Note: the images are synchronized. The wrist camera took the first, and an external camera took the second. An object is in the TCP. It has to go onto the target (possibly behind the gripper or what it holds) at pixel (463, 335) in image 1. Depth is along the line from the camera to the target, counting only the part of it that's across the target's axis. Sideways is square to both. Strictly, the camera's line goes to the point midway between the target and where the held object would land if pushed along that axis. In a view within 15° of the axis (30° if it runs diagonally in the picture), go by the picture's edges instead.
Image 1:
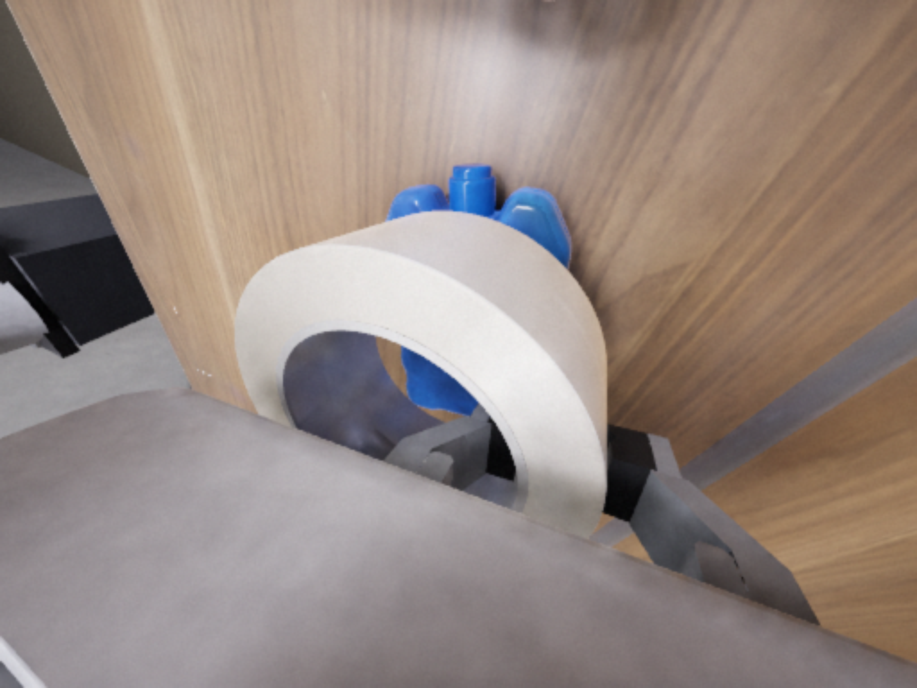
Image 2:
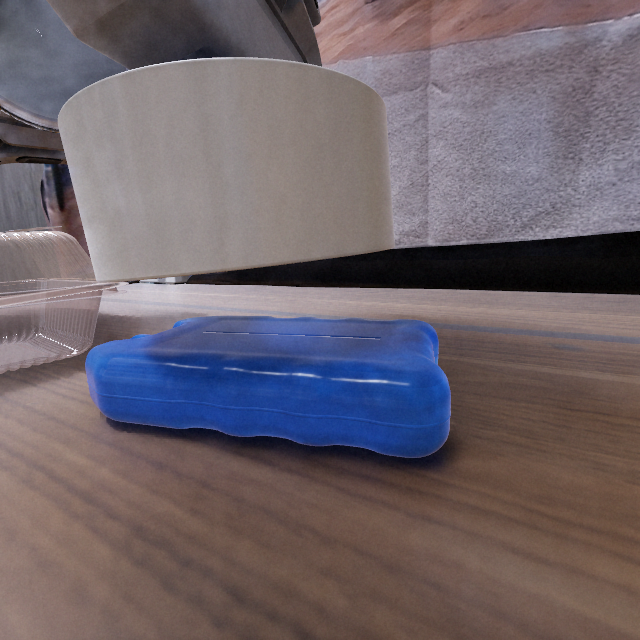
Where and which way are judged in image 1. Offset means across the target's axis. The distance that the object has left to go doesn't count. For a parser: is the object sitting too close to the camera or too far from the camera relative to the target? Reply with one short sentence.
It is too close to the camera.
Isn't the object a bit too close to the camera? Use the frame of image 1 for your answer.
Yes
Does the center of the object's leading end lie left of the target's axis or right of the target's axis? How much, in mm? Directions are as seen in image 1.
1.7 mm right
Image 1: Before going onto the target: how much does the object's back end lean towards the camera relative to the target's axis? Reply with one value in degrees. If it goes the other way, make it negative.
2.6
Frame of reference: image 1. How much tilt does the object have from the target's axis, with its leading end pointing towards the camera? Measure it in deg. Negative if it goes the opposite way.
-2.6
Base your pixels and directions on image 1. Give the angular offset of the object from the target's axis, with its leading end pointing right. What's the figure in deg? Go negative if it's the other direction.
3.6
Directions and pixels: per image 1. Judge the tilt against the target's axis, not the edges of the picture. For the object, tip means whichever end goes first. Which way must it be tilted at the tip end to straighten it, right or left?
left
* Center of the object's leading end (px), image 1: [453, 359]
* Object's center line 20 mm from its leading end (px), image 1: [432, 388]
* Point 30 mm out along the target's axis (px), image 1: [441, 371]
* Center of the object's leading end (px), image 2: [255, 262]
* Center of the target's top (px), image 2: [271, 332]
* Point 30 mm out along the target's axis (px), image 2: [266, 260]
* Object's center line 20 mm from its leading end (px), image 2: [248, 213]
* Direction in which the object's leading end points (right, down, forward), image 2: [0.11, 0.97, 0.21]
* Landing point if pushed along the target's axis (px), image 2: [260, 329]
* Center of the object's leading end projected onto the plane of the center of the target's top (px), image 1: [474, 324]
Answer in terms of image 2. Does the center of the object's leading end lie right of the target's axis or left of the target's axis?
Left
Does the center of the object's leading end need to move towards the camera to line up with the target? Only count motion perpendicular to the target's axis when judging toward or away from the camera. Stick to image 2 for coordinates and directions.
Yes
